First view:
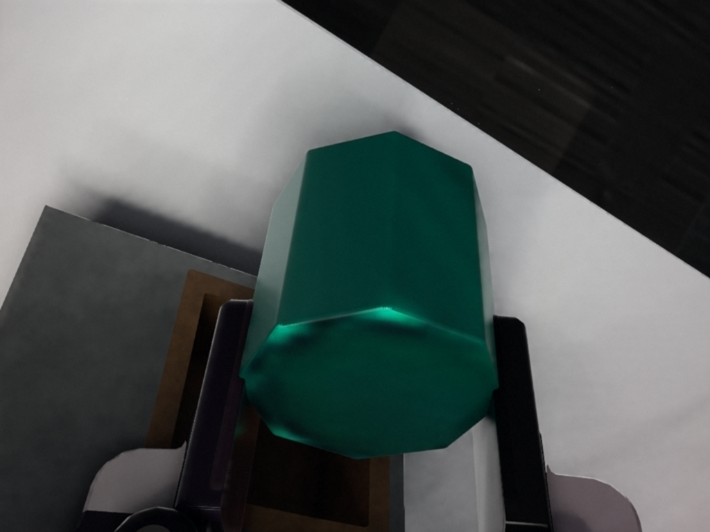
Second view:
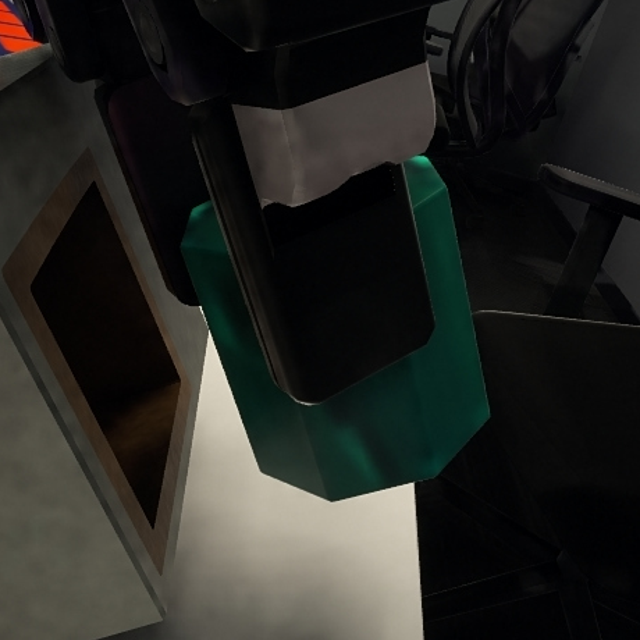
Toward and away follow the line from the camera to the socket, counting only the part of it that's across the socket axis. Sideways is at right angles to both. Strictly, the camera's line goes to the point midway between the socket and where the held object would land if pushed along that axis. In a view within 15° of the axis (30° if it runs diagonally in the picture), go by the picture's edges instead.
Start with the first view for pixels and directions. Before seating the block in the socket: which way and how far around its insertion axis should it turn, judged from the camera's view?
counterclockwise 3°

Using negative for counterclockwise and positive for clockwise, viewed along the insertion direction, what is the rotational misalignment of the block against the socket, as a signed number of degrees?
+3°

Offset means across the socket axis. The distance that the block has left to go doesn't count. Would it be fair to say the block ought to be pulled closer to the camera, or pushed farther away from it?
pulled

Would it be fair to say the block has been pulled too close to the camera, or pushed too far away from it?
pushed
